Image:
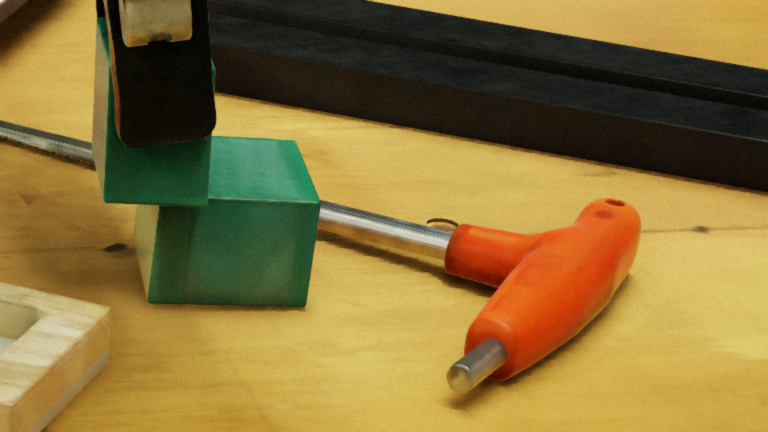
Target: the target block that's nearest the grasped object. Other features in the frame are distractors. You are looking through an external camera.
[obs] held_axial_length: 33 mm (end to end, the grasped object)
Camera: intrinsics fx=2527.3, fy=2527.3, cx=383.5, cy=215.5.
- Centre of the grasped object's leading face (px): x=148, y=179
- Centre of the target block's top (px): x=231, y=165
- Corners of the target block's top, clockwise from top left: x=143, y=131, x=296, y=137, x=322, y=200, x=160, y=194
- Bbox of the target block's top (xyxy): [143, 131, 322, 200]
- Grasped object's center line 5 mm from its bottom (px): x=149, y=159
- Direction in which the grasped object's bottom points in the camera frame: [-0.12, 0.92, 0.37]
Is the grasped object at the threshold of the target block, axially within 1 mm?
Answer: Yes
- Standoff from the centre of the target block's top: 0 mm
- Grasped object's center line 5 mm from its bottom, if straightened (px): x=149, y=159
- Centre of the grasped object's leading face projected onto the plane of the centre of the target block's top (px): x=147, y=181
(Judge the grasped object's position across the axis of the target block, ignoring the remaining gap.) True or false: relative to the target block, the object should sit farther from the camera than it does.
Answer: True
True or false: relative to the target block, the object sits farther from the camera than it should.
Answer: False
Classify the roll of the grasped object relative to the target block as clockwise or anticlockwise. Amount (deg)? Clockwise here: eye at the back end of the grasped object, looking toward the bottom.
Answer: 1 degree anticlockwise
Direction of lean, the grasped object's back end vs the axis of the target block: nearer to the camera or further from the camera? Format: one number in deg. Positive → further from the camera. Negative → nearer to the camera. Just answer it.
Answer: 0
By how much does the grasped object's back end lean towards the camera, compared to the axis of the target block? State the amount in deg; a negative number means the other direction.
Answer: 0
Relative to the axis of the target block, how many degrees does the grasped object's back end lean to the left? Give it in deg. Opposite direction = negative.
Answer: -1
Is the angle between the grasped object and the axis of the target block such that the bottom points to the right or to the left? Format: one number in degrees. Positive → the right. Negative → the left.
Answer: -1
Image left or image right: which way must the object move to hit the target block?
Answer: Image right
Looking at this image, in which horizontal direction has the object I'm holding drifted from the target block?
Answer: To the left.
